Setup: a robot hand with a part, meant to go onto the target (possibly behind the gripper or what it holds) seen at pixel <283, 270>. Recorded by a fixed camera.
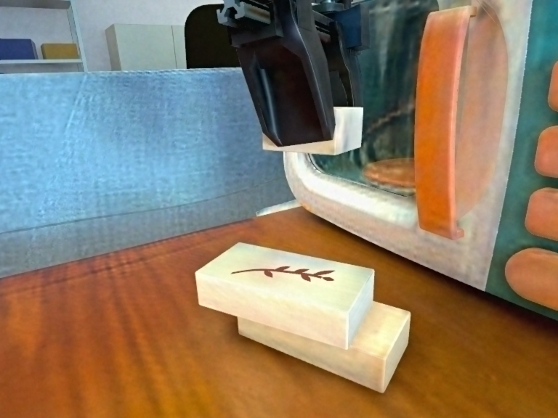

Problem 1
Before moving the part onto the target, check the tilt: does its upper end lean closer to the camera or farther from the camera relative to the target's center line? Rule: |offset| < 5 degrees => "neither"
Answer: neither
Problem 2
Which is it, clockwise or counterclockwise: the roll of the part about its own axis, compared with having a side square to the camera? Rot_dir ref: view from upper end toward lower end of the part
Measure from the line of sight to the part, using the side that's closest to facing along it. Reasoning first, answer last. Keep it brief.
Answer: Across its lower end, its midline runs from x=280, y=146 to x=349, y=151
Square to the camera, that would run from x=275, y=147 to x=351, y=149
So it's rolled about 25° clockwise
Answer: clockwise
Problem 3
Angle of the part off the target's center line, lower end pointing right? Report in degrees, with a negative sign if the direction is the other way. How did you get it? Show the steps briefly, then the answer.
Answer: Lower end at x=313, y=148
10 mm back along its center line: x=313, y=122
If it were straight, that would be at x=313, y=123
The difference has a component of 0.9 px right
At about 2.56 px/mm, that's 0.9 / 2.56 = 0.4 mm
Its upper end leans asin(0.4 / 10) = 2° that way, so its lower end points left
Answer: -2
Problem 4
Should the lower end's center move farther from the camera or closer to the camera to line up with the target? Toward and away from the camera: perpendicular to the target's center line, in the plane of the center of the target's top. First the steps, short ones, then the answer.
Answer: Lower end at x=313, y=148, target at x=283, y=270
Gap along the axis ≈ 41.5 mm
Pushed straight on, it lands at x=313, y=243
Its miss has a component of 26.8 px farther from the camera
Scale that way ≈ 1.11 px/mm
Offset = 26.8 / 1.11 = 24.1 mm
Answer: closer
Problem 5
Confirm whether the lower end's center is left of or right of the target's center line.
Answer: right
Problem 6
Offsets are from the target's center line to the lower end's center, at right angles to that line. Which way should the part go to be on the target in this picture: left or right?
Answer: left
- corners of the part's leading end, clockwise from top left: x=262, y=149, x=296, y=142, x=361, y=147, x=335, y=155
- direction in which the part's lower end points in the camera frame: [0.00, 0.96, 0.28]
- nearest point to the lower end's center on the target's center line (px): x=279, y=162
